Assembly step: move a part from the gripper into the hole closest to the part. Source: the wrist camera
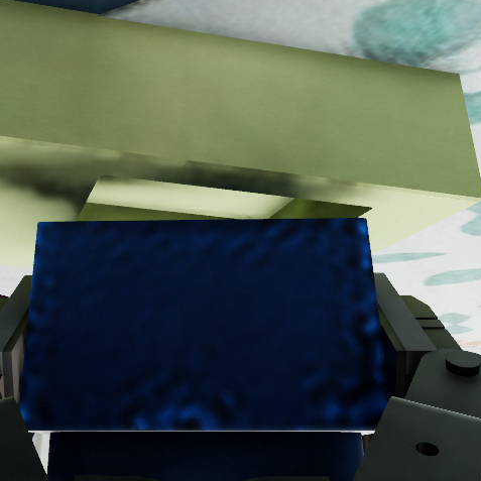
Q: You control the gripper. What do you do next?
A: Roll the part 19 degrees clockwise, as seen from its rear end. Move the part 0.7 mm left and 16.5 mm away from the camera. Then guide it straight in.

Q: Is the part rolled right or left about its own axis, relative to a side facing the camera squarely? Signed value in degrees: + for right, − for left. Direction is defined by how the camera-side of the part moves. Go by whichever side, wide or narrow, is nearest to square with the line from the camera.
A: -1

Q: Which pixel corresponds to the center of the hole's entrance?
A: [199, 233]

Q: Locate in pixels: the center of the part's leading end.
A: [202, 261]

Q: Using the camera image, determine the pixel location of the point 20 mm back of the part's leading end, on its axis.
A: [204, 353]

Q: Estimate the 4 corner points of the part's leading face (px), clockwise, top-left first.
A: [36, 221], [368, 217], [321, 289], [88, 291]

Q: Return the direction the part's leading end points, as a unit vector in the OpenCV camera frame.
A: [0.00, -0.88, 0.47]

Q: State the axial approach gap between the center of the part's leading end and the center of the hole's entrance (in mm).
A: 11.8

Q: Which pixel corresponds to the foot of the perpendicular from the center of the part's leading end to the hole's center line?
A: [199, 278]

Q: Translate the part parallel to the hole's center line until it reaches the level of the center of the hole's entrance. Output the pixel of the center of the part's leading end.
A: [202, 212]
